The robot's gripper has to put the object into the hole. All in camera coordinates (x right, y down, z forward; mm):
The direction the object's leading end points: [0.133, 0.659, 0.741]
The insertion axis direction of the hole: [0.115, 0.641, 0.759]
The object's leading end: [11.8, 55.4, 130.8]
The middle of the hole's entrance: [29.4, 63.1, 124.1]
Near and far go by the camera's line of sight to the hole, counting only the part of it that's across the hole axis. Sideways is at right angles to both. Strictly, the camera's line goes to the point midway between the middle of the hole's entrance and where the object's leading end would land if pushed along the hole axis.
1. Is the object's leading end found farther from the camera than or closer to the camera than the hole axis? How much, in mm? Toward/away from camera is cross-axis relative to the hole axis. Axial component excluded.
farther, 7.9 mm
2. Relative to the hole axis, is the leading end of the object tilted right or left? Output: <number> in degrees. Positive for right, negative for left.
+1
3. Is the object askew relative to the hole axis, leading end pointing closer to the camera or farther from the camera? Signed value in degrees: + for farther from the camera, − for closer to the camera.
-1
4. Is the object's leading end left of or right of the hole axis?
left
